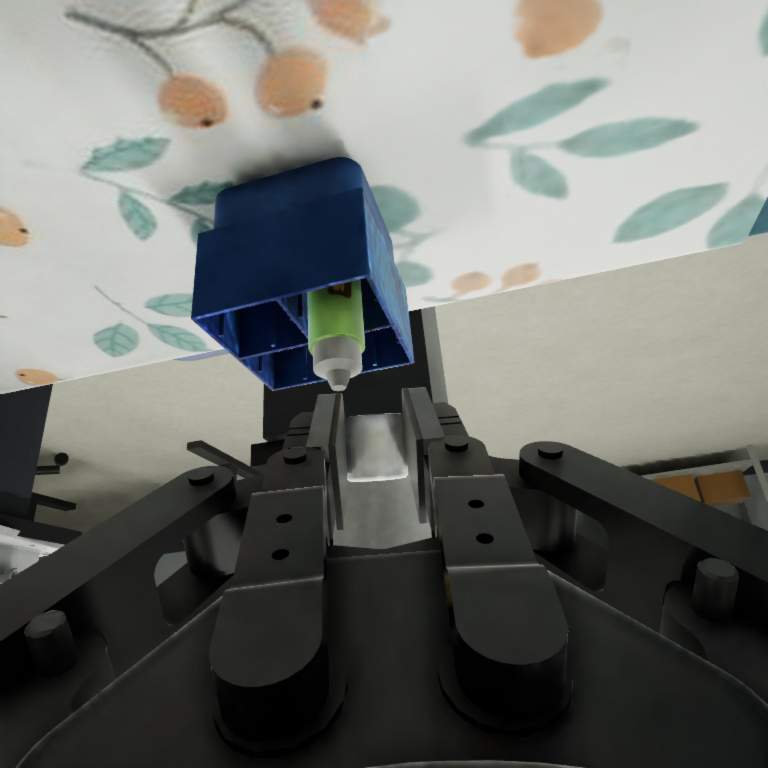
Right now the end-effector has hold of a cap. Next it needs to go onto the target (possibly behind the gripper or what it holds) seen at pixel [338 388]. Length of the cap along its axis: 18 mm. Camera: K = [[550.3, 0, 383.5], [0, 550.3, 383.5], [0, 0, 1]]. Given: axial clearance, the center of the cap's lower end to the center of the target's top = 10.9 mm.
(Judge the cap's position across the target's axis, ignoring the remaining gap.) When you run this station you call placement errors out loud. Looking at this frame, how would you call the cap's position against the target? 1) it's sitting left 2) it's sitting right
2

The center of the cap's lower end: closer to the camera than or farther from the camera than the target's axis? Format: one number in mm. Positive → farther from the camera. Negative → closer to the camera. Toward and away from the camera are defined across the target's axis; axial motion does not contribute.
-2.4

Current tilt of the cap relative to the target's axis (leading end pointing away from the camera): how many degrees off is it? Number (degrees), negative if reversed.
-18

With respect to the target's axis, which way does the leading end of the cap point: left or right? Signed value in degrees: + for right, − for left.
0

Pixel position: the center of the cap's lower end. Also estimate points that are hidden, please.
[373, 416]

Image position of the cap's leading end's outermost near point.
[374, 413]

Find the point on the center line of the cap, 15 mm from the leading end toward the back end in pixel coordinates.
[376, 467]

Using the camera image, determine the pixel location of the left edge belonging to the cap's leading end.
[342, 418]

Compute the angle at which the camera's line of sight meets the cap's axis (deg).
86°

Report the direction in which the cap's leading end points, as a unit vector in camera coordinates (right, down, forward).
[-0.07, -0.99, 0.12]

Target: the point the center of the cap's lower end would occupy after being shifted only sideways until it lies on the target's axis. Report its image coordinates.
[340, 421]

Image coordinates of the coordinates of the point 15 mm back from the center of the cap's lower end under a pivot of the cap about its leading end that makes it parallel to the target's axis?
[377, 465]

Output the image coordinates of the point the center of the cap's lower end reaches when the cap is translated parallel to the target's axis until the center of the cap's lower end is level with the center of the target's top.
[370, 382]
